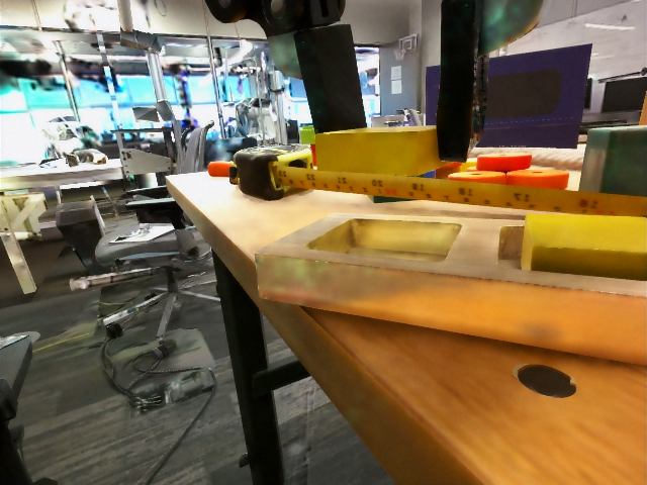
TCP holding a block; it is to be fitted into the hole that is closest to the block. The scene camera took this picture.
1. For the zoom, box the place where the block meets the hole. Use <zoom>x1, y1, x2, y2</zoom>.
<zoom>240, 10, 540, 310</zoom>
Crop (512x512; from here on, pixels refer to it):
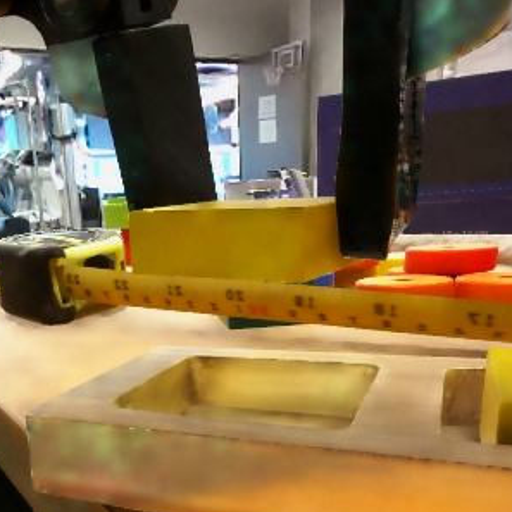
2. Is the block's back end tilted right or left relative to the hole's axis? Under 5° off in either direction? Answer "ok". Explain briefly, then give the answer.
Bottom at (250, 267)
10 mm back along its center line: (250, 206)
If it were straight, that would be at (249, 206)
The difference has a component of 0.9 px right
At about 6.07 px/mm, that's 0.9 / 6.07 = 0.1 mm
Its back end leans asin(0.1 / 10) = 1° that way, so its bottom points left
=> ok
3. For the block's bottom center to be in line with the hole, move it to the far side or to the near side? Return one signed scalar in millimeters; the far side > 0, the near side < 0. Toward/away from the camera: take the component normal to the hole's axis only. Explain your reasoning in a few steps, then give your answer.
Bottom at (250, 267), hole at (251, 385)
Gap along the axis ≈ 20.6 mm
Pushed straight in, it lands at (252, 381)
Its miss has a component of 3.6 px to the far side
Scale that way ≈ 1.55 px/mm
Offset = 3.6 / 1.55 = 2.3 mm
=> -2.3
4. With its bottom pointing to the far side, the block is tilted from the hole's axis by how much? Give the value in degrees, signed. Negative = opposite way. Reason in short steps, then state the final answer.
If it were straight, the block would be seen about 84° from end-on
It's seen about 82° from end-on
Its back end leans 84 - 82 = 2° to the near side, so its bottom points to the far side
=> 2
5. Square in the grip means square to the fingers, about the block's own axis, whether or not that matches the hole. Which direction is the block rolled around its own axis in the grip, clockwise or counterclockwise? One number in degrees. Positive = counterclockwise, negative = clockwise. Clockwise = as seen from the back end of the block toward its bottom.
-4
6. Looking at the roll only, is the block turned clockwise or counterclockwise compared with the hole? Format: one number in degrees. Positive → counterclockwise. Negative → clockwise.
-12
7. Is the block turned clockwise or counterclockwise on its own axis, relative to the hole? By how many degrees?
clockwise, 12°
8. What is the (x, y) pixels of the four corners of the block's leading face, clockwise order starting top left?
(130, 274), (211, 254), (370, 259), (305, 284)
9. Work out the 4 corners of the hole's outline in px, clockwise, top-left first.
(102, 409), (190, 355), (381, 364), (348, 433)
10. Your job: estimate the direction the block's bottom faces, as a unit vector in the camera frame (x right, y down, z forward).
[0.06, 0.94, 0.34]
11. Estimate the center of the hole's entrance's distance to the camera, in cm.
11.1 cm
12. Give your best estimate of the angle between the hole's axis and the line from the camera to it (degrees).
74°
